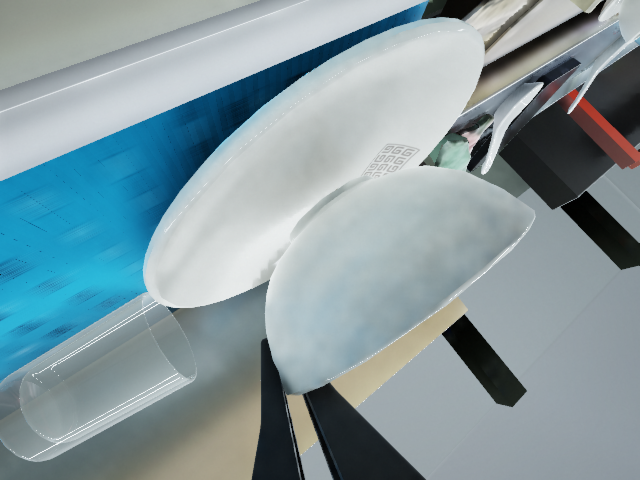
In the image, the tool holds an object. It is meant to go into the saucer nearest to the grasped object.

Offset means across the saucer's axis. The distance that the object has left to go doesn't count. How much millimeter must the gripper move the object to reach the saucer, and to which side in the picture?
1 mm to the right
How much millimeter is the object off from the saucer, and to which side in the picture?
1 mm to the left
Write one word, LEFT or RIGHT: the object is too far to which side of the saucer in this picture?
LEFT
